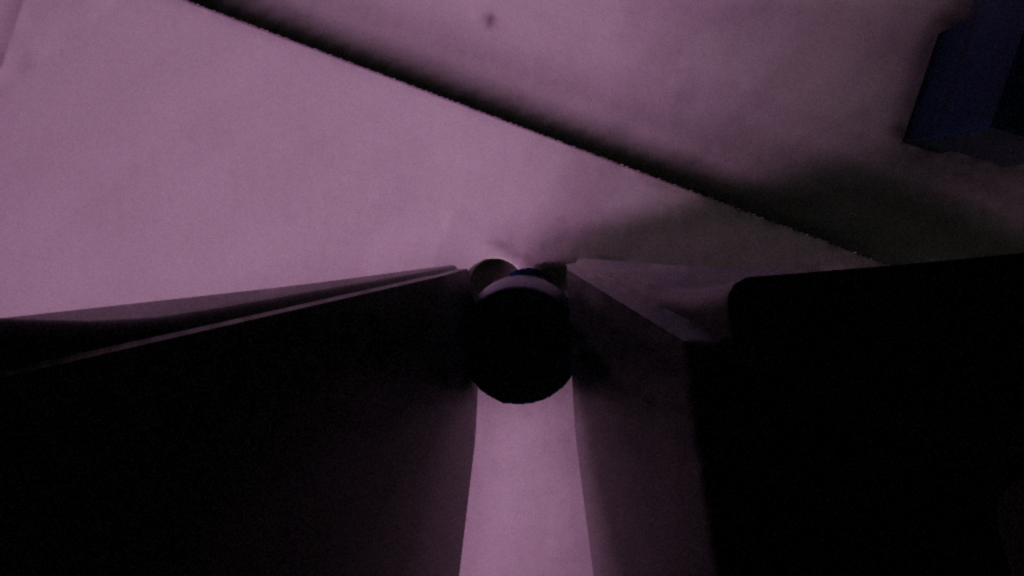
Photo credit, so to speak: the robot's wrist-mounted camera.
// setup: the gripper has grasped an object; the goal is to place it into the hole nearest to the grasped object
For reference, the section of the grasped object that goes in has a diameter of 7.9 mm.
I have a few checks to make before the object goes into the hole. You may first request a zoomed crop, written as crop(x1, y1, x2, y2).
crop(420, 170, 670, 420)
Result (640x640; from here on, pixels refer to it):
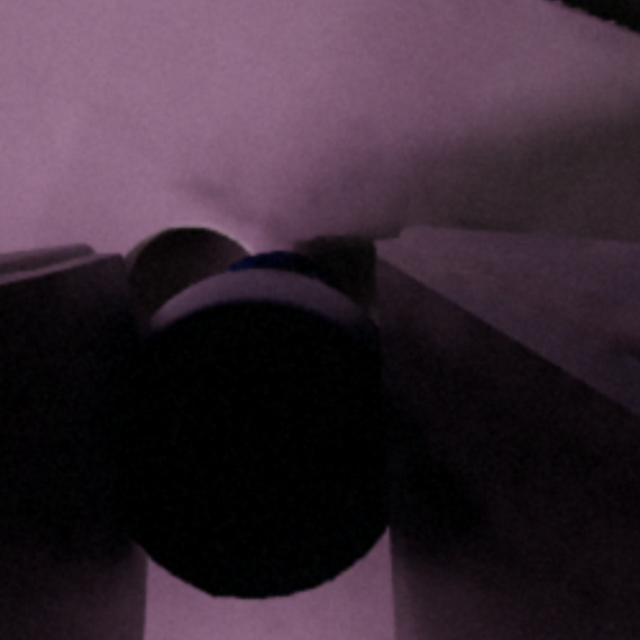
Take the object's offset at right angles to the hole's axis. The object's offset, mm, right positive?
4.7 mm
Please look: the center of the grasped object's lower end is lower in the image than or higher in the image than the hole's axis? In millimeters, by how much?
Lower, 0.7 mm
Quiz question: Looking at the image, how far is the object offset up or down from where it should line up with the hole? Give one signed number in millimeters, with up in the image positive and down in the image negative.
-0.7 mm
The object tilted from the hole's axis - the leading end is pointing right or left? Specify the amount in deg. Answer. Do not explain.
Right, 2 degrees
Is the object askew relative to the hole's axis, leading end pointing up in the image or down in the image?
Up
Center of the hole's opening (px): [190, 306]
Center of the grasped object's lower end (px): [277, 323]
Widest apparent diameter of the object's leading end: 152 px
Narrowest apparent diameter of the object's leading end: 146 px
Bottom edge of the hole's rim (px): [190, 386]
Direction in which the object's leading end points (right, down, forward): [0.05, -0.17, 0.98]
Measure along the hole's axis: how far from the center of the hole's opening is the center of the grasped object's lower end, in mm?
Hard to tell when looking along the axis: roughly 0 to 12 mm. A look from the side would settle it.
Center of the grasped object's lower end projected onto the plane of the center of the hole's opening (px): [277, 319]
